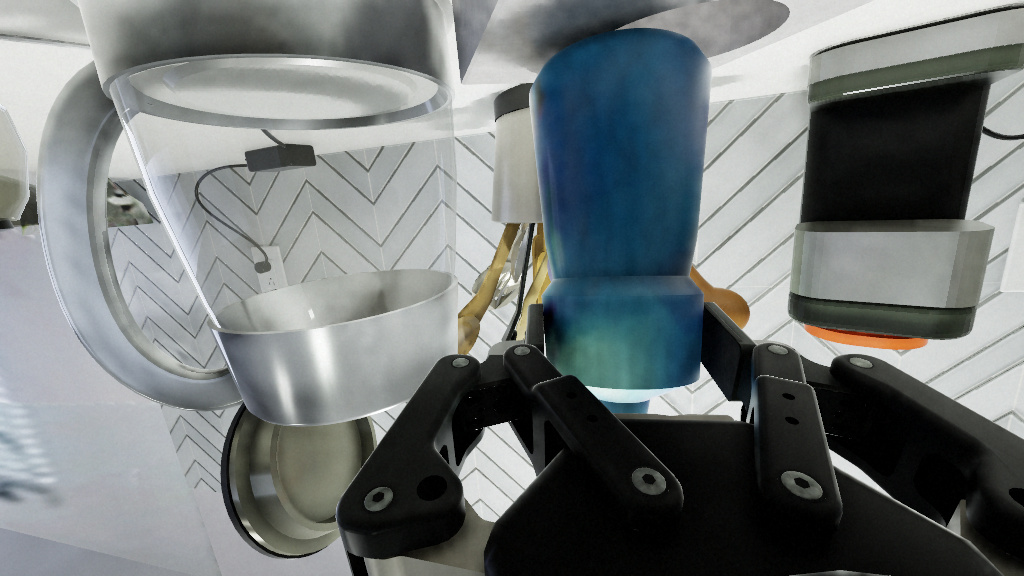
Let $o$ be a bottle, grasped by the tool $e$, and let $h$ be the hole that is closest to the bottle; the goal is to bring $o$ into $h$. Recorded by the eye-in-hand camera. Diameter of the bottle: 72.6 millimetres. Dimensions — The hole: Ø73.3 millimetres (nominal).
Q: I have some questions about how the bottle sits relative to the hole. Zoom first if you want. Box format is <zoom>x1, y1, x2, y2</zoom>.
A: <zoom>350, 10, 910, 570</zoom>
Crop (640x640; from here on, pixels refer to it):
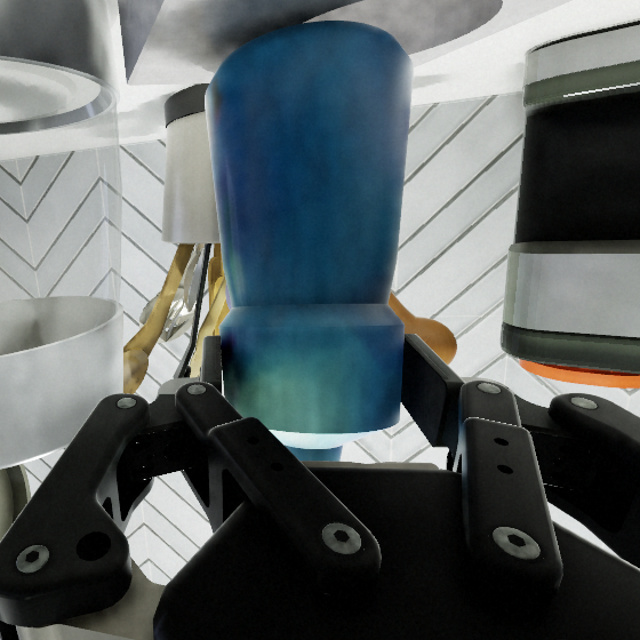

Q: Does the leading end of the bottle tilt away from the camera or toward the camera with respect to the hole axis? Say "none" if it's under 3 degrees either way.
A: Away

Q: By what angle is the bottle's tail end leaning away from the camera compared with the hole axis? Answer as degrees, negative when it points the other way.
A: -14.9

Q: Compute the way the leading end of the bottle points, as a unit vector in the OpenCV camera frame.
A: [-0.02, -1.00, 0.00]

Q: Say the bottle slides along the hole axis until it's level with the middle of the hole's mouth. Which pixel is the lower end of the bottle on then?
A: (302, 46)

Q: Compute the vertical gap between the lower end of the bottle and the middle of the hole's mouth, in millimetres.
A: 11 mm

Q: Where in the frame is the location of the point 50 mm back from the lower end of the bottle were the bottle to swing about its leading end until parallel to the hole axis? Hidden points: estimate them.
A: (305, 219)

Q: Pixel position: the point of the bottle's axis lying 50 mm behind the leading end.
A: (305, 216)

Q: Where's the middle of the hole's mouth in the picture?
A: (376, 36)

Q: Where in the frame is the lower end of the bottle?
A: (303, 80)
